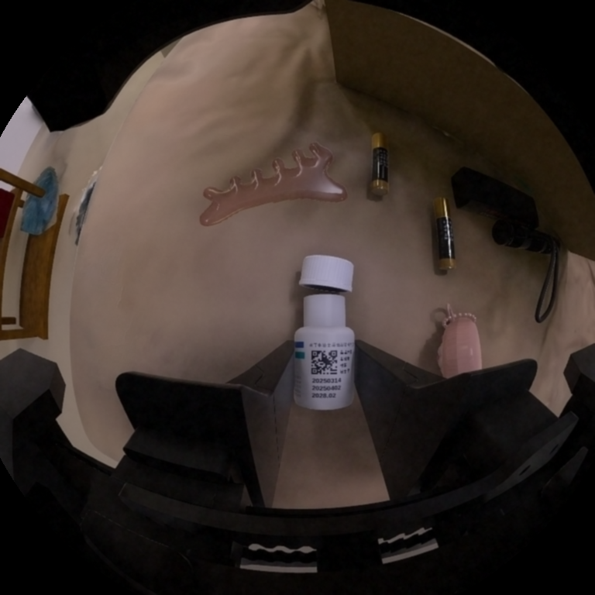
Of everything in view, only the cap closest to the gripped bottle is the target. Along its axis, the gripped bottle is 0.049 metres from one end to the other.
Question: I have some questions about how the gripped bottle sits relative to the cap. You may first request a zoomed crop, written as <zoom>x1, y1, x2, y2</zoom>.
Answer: <zoom>230, 220, 400, 390</zoom>
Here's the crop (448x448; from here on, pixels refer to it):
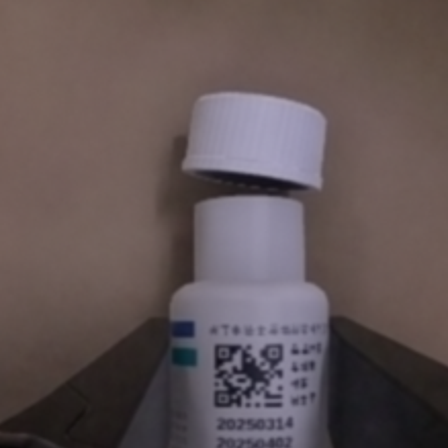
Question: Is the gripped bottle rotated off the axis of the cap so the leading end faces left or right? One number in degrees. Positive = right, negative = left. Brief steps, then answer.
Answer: Leading end at (248, 206)
30 mm back along its center line: (249, 379)
If it were straight, that would be at (223, 374)
The difference has a component of 25.9 px right
At about 5.74 px/mm, that's 25.9 / 5.74 = 4.5 mm
Its back end leans asin(4.5 / 30) = 9° that way, so its leading end points left
=> -9
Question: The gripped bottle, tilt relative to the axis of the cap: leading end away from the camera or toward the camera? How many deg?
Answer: Away, 8 degrees
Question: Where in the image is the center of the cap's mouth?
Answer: (251, 180)
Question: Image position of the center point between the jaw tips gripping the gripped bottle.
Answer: (234, 345)
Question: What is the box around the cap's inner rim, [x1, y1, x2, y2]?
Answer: [191, 170, 310, 190]
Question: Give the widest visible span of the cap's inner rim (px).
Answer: 120 px
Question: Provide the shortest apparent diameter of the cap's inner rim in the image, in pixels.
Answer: 11 px
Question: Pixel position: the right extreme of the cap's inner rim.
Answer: (310, 189)
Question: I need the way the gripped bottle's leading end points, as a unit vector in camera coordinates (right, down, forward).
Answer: [0.01, -0.98, 0.19]
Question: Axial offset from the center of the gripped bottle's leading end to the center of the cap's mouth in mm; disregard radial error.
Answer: 4.6 mm
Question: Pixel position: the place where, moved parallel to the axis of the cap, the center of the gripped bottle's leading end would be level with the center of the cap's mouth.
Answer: (252, 180)
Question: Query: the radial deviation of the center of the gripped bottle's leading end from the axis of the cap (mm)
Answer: 0.5 mm
